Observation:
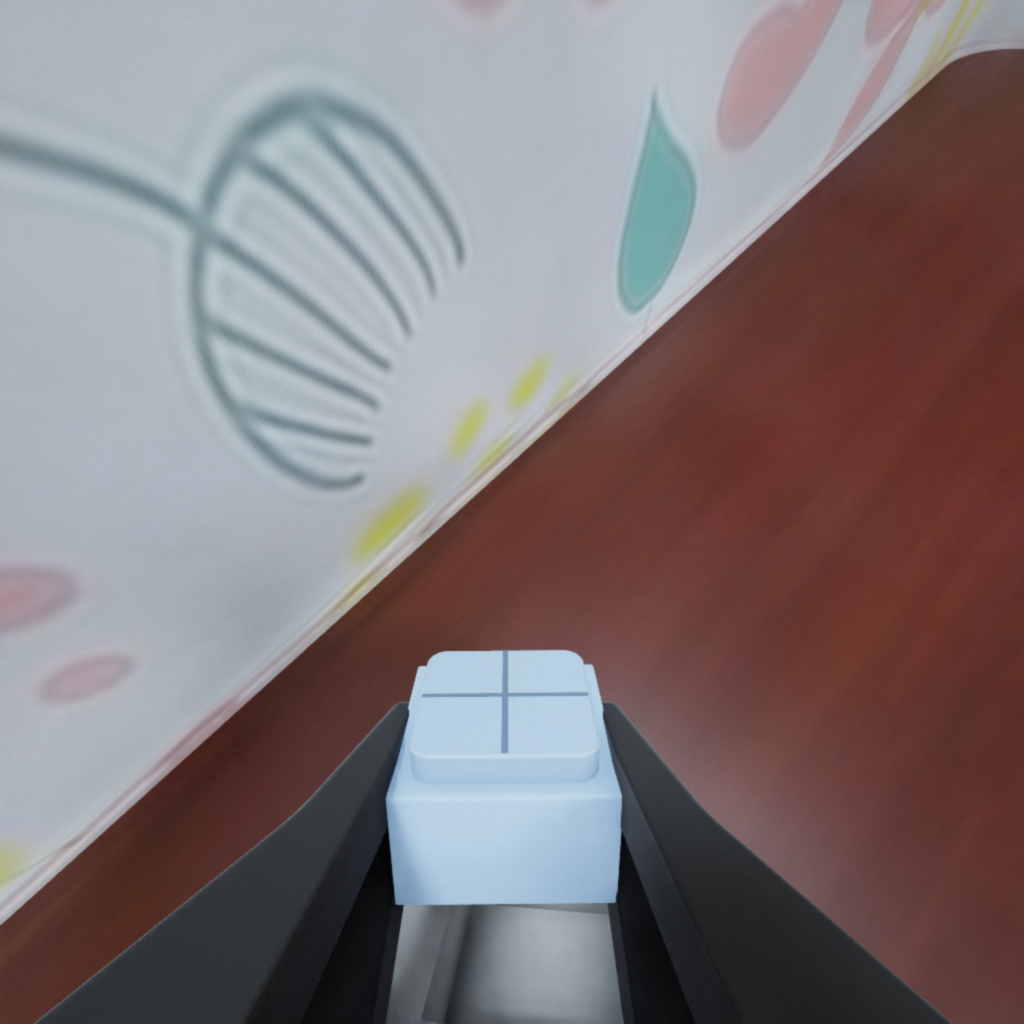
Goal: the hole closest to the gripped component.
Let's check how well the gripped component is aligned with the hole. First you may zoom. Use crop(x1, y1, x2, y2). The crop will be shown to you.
crop(210, 494, 740, 1024)
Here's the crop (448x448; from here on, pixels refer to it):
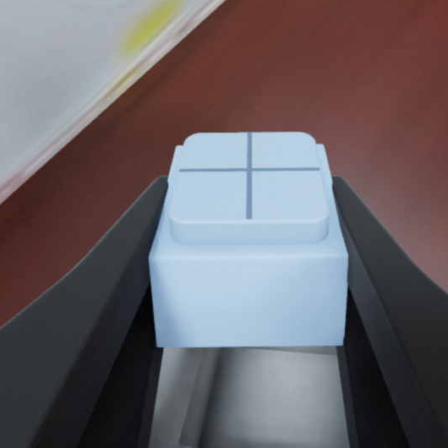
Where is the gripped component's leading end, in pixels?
(250, 272)
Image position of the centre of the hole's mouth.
(271, 371)
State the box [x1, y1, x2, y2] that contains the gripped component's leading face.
[156, 216, 344, 348]
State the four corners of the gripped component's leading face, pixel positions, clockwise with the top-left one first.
(180, 217), (320, 216), (344, 346), (156, 348)
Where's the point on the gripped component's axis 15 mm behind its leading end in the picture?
(249, 210)
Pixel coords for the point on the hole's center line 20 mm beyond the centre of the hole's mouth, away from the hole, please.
(264, 301)
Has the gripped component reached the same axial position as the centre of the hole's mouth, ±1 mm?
no
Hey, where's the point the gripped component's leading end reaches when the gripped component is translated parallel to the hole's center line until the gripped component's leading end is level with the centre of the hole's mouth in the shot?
(262, 381)
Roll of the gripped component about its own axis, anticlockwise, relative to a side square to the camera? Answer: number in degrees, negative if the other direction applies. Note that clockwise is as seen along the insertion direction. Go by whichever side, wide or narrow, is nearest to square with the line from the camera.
-0.7
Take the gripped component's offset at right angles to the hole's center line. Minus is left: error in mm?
-2.1 mm
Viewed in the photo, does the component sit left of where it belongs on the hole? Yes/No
Yes
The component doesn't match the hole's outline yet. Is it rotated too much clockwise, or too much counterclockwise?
It's rotated too much counterclockwise.
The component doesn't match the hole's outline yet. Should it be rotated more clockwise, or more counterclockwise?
It should be rotated more clockwise.
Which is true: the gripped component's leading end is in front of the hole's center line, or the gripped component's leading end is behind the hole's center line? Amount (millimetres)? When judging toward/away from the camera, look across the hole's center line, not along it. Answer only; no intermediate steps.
1.8 mm in front
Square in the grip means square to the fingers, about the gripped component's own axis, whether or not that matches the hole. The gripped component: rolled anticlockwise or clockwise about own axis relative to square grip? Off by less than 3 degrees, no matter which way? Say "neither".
neither
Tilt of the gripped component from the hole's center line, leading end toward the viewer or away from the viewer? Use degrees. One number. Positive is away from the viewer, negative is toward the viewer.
0.9
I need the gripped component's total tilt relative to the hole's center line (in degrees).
4.4
